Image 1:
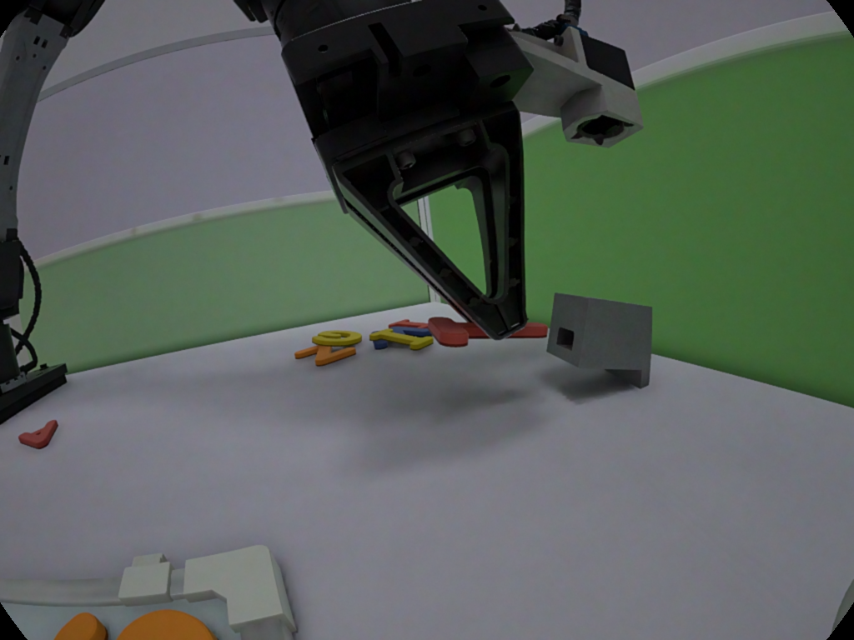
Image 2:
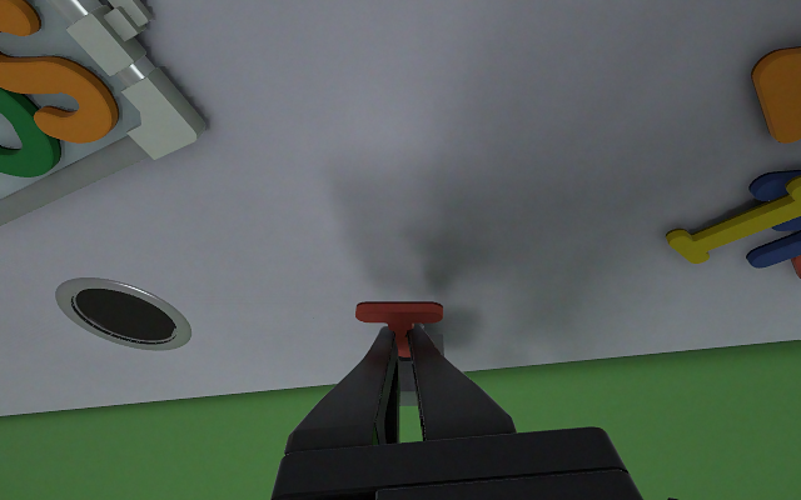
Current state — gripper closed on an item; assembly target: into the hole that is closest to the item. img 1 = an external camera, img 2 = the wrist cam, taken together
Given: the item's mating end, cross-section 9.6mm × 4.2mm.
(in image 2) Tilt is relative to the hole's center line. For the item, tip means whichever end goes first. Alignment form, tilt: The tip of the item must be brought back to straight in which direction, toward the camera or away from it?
The tip must be brought back 5° away from the camera.

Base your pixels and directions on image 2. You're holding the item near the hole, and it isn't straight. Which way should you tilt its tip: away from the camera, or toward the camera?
away

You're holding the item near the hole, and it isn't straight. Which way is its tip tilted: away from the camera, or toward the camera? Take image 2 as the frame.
toward

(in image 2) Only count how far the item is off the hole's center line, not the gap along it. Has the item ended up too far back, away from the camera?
No

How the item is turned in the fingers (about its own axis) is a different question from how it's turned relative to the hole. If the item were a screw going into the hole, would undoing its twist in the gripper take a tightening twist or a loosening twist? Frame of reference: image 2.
It would take a loosening twist of 7 degrees.

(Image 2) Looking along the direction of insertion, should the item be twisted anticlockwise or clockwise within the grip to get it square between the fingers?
anticlockwise

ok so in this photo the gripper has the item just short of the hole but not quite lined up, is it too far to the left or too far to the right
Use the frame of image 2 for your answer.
too far to the left

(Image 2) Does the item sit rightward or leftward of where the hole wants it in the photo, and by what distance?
Leftward, 3 mm
